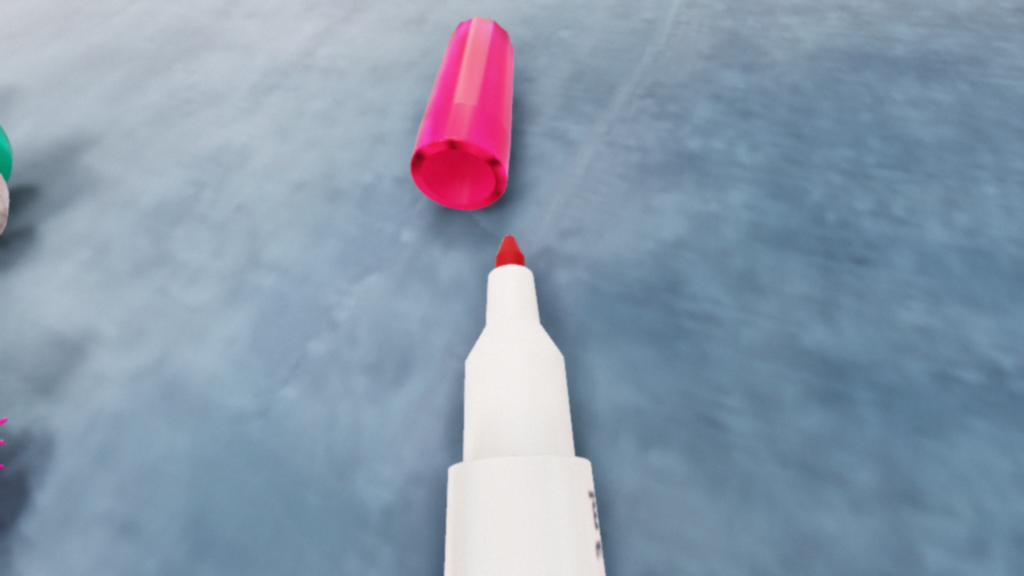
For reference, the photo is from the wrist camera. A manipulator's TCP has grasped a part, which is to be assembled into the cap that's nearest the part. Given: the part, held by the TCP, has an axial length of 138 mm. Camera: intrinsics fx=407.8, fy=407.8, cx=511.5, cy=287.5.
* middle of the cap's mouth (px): (458, 178)
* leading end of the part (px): (508, 237)
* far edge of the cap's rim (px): (457, 203)
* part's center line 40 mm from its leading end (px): (523, 552)
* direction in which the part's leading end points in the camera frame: [-0.04, -0.85, 0.52]
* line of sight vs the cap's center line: 46.4°
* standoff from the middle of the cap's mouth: 13.7 mm
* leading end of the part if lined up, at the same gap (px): (447, 242)
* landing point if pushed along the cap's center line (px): (514, 172)
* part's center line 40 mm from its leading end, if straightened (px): (481, 551)
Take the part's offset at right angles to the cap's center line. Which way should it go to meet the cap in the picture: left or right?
Left
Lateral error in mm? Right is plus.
9.3 mm
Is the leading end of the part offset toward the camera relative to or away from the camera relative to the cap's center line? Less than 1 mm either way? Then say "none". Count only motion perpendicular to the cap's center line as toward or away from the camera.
toward
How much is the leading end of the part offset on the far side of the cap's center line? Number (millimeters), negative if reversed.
-3.6
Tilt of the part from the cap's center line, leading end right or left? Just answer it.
left
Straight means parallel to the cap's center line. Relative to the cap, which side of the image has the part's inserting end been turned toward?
Left
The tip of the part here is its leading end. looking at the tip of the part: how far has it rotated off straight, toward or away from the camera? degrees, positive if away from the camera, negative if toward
+2.4°
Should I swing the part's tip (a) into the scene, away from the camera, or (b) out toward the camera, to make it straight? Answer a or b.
b
